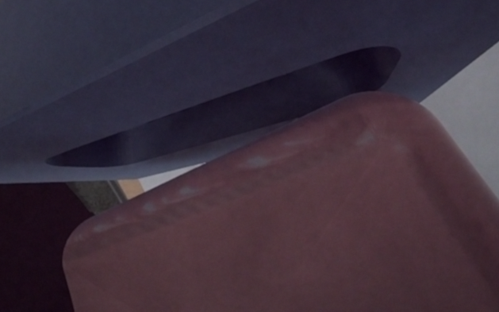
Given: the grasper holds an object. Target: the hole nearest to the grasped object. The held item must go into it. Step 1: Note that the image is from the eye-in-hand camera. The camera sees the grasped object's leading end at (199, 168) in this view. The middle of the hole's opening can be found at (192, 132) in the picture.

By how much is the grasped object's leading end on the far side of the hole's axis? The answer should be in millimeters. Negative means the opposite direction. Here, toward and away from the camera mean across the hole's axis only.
-0.2
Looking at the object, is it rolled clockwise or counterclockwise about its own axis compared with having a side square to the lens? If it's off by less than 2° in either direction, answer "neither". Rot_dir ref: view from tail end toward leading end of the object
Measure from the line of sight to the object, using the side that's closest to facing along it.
counterclockwise
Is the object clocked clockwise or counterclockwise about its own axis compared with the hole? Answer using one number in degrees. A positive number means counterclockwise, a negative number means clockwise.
1.8
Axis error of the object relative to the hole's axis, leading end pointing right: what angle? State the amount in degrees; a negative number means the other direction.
-12.1
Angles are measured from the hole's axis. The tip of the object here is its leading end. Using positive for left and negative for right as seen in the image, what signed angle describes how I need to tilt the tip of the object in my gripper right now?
-12.1°
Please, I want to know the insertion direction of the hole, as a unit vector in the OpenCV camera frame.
[-0.17, -0.94, 0.29]
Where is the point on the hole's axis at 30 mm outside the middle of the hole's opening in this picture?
(216, 277)
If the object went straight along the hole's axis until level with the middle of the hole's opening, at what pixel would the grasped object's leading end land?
(193, 132)
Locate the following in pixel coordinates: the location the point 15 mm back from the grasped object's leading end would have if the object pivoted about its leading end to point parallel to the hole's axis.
(211, 241)
